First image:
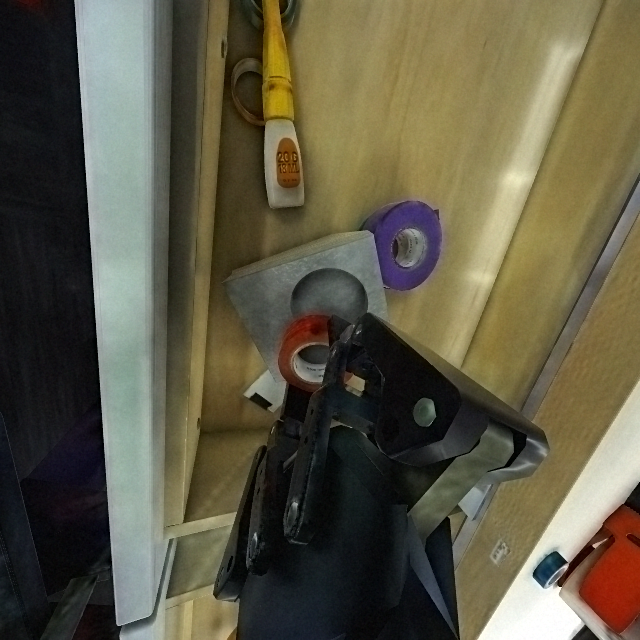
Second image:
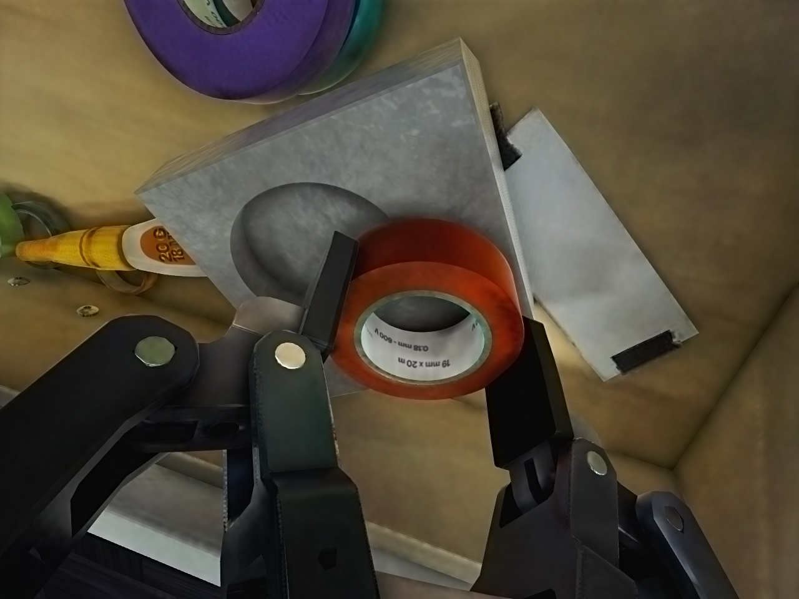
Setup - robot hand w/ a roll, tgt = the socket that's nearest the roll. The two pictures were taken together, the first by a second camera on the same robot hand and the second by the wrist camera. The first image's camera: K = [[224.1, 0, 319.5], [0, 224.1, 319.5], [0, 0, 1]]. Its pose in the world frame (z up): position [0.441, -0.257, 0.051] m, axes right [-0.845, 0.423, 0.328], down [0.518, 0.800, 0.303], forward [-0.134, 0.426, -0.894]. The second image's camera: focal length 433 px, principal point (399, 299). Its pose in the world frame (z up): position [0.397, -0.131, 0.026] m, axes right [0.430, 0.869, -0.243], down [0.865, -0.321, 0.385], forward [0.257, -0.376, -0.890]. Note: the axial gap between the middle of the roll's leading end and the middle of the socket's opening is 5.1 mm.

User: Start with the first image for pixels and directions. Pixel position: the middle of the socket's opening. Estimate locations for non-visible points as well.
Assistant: (328, 307)
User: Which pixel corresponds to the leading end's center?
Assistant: (317, 346)
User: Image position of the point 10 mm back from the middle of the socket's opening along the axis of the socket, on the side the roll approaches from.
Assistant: (329, 313)
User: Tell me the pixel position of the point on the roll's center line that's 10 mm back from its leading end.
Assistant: (317, 355)
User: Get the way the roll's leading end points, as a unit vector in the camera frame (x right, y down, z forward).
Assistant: [0.00, -0.49, 0.87]
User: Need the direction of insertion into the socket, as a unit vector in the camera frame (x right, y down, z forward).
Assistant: [0.01, -0.47, 0.88]
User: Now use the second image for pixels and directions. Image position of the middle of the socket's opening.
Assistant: (322, 265)
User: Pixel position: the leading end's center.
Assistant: (421, 294)
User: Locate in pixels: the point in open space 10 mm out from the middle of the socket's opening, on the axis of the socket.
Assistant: (315, 287)
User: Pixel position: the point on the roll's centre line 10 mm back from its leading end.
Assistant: (421, 318)
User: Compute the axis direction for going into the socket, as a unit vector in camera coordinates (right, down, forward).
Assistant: [0.07, -0.68, 0.73]
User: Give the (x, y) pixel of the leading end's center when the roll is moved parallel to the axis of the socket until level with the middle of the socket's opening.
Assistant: (422, 283)
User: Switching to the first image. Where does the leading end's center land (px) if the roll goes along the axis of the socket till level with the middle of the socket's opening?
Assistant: (317, 342)
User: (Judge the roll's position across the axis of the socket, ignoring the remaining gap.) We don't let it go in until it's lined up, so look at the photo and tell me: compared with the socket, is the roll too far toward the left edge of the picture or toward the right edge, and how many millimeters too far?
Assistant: Toward the left edge, 8.0 mm
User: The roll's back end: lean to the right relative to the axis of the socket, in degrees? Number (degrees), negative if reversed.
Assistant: 0
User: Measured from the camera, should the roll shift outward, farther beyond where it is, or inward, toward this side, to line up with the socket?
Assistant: Inward
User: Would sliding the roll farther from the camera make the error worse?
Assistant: Yes
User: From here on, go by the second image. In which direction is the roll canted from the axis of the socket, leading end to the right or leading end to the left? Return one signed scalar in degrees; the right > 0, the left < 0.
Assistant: -1
